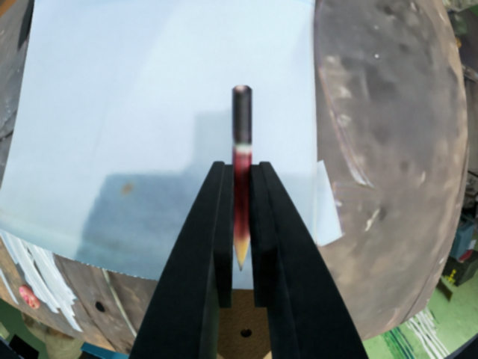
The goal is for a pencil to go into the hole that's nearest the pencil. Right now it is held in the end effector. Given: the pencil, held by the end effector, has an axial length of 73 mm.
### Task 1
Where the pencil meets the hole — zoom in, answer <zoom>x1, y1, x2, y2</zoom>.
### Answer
<zoom>180, 179, 360, 359</zoom>
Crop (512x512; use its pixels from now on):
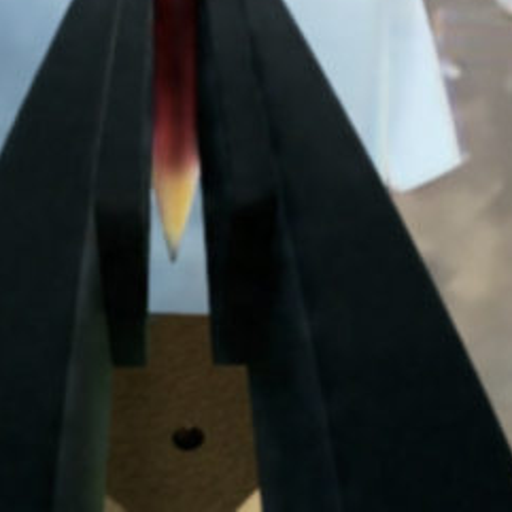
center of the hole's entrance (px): (187, 438)
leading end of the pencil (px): (173, 262)
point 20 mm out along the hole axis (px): (182, 380)
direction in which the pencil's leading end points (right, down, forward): [-0.01, 0.98, 0.21]
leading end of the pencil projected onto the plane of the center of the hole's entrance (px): (192, 456)
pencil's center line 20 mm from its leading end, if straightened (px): (162, 146)
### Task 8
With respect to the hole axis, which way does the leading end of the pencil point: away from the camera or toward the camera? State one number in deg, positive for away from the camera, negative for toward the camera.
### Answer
0
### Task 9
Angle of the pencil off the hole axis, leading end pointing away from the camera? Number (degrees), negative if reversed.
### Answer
0
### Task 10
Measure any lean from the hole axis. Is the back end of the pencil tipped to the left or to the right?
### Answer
right
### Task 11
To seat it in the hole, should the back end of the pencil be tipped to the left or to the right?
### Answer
left
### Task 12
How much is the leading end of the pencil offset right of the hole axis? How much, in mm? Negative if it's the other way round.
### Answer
0.5
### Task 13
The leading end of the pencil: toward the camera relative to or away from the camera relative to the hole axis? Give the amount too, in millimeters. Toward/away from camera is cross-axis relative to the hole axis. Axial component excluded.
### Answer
toward, 5.2 mm
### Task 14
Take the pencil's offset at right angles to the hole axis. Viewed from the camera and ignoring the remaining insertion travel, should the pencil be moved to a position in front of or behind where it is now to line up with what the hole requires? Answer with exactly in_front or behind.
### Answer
behind
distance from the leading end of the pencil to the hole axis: 5.2 mm
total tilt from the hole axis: 5°
